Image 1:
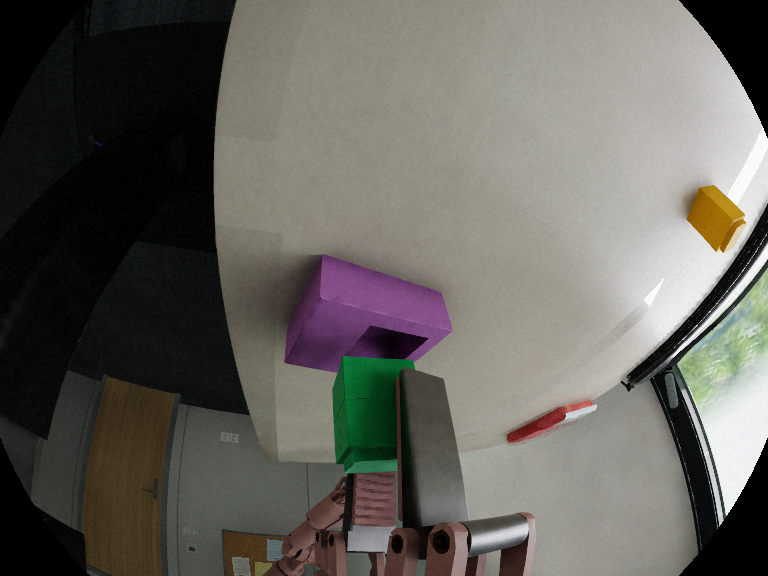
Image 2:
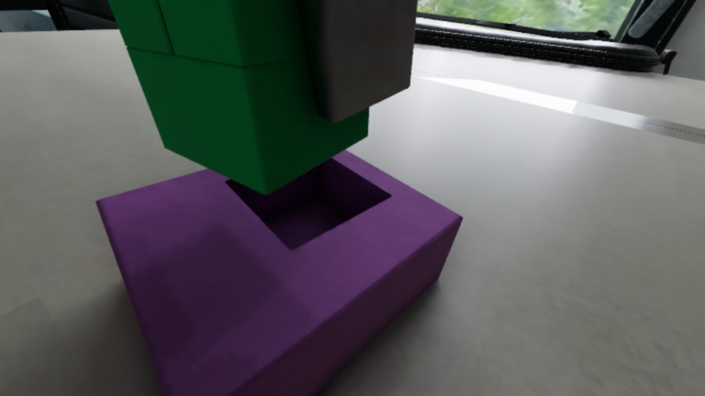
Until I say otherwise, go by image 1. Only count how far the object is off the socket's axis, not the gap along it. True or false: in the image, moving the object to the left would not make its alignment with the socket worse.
False

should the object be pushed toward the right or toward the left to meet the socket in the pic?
toward the right

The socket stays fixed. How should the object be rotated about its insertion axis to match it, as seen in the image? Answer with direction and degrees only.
clockwise 13 degrees

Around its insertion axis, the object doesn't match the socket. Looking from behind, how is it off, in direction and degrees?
Counter-clockwise by 13°

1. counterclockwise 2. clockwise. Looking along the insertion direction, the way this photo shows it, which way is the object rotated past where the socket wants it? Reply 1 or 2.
1

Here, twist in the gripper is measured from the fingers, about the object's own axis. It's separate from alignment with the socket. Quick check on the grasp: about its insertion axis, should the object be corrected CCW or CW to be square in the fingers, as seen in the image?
CW

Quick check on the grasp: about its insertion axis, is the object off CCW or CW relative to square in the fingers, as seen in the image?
CCW

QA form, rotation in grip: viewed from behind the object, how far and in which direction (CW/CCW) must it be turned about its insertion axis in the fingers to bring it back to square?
14° CW

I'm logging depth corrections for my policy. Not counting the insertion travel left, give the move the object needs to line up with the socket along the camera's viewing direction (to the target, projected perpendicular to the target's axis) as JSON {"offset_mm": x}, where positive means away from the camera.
{"offset_mm": 5}

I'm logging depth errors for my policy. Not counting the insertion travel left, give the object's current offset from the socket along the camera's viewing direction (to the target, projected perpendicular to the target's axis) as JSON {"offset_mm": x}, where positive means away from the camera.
{"offset_mm": -5}

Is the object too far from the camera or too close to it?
Too close to the camera, by 5 mm.

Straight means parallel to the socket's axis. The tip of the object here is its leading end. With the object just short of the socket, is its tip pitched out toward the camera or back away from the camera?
Back away from the camera
